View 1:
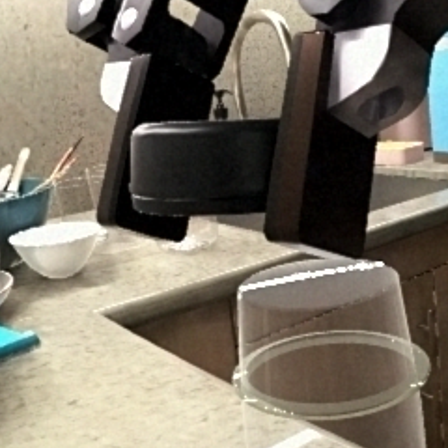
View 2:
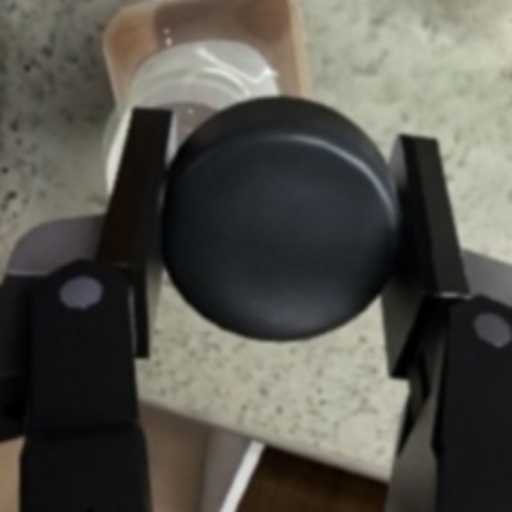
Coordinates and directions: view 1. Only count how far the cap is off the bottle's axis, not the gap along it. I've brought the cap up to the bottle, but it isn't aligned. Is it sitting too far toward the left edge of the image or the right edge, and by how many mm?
The left edge, 15 mm
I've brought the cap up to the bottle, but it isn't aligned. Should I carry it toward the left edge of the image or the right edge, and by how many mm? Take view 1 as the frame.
The right edge, 15 mm
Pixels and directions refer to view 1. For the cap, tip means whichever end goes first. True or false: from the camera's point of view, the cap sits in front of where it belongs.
False
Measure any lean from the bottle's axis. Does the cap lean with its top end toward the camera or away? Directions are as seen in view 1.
away
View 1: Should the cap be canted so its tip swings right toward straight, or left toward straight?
Right
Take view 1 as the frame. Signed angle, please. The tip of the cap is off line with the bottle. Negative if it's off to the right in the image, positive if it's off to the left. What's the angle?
3°
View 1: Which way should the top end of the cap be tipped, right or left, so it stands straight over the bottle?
It should be tipped left.
